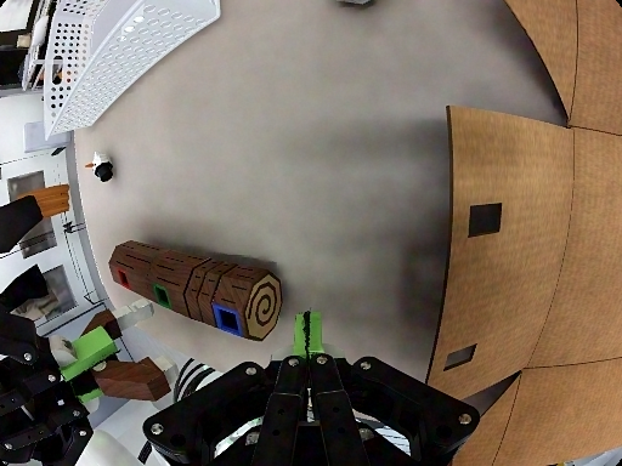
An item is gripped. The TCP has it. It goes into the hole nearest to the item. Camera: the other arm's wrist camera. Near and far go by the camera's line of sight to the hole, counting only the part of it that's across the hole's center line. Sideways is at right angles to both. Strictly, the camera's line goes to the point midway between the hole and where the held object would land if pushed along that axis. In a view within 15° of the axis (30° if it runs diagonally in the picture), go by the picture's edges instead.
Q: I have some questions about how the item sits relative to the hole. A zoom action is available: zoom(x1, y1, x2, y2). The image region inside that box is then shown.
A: zoom(90, 240, 220, 370)
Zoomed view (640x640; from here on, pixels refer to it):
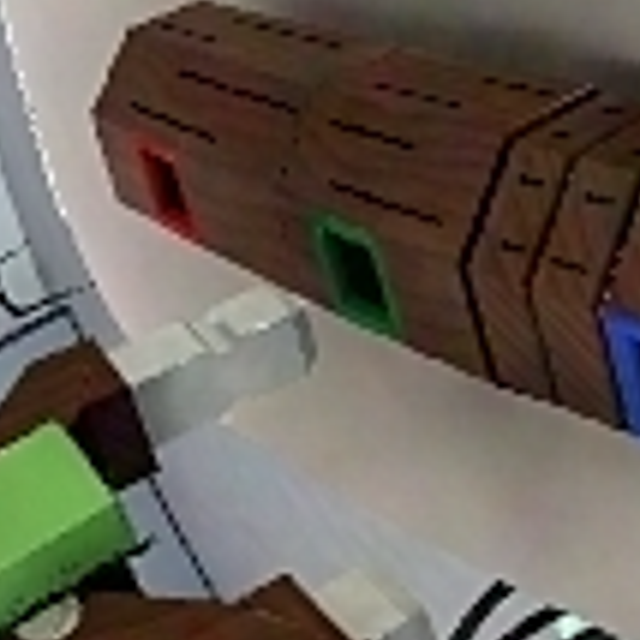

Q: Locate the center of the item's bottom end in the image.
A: (301, 322)

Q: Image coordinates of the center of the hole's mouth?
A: (355, 277)

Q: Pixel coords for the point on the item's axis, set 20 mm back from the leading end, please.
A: (199, 368)

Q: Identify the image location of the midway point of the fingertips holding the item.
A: (132, 568)

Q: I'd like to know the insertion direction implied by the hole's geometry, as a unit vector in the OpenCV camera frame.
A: [0.39, -0.29, 0.87]

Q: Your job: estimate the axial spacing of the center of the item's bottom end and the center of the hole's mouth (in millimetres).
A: 10

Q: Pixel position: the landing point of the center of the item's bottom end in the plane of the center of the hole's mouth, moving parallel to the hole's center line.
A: (347, 294)

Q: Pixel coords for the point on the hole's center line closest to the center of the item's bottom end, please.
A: (307, 305)

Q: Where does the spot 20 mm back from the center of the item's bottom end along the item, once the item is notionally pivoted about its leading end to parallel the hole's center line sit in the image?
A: (207, 378)

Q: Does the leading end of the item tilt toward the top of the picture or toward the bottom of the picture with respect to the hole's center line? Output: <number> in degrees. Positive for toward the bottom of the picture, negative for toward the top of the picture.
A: 6

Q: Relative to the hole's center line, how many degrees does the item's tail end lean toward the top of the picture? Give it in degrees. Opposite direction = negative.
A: 6

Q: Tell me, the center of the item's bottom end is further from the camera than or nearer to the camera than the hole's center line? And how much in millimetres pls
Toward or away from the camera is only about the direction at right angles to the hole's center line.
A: Can't tell exactly from this view: probably between 0 mm and 10 mm further. I'd look again from closer, or from another side.

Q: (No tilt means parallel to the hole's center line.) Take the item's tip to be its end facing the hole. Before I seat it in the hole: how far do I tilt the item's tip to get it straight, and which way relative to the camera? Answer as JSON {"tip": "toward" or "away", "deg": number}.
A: {"tip": "away", "deg": 6}

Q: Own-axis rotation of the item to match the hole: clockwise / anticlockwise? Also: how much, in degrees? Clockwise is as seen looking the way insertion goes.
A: Can't tell exactly from this view: probably between 11° clockwise and 27° anticlockwise. I'd look again from closer, or from another side.
